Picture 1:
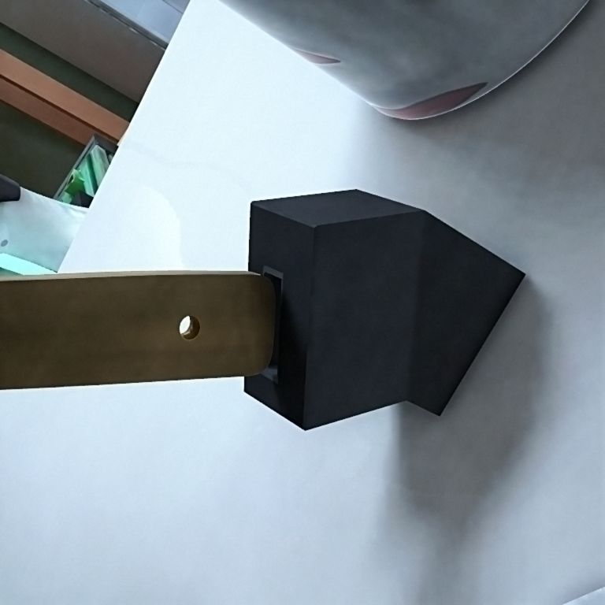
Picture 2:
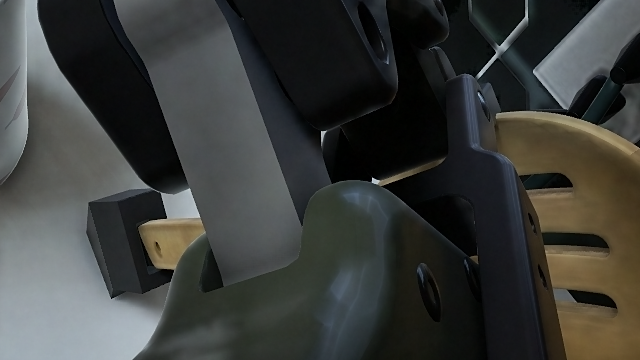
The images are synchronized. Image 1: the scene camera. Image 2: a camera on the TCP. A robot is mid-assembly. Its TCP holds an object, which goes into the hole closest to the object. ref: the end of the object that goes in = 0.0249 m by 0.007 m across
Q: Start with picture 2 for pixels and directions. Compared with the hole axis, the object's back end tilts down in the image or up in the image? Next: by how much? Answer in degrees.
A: 1° up
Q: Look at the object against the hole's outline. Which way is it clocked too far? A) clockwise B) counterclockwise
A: B
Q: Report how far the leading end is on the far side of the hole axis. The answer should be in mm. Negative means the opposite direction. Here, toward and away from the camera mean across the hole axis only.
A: 0
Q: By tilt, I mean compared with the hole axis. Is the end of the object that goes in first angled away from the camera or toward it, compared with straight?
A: away
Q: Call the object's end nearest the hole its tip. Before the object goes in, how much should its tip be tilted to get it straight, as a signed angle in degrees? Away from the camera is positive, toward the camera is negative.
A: -11°
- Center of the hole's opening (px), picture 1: [270, 324]
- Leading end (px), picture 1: [268, 322]
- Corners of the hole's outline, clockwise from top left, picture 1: [263, 270], [281, 279], [277, 377], [259, 366]
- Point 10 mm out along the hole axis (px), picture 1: [236, 331]
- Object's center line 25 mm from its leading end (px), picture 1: [172, 325]
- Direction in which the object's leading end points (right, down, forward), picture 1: [0.88, -0.02, 0.48]
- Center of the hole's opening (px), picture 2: [148, 247]
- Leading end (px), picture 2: [150, 245]
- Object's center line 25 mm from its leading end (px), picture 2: [165, 245]
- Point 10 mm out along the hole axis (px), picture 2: [158, 247]
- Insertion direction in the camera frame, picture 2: [-0.68, 0.04, 0.73]
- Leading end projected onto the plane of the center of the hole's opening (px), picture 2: [149, 245]
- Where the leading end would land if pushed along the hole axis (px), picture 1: [271, 321]
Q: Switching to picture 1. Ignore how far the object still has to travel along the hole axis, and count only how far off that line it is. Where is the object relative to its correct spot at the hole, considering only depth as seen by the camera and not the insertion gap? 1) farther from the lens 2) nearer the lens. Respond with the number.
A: 2
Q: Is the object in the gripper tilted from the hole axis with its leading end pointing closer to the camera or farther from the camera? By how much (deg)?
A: 7° closer
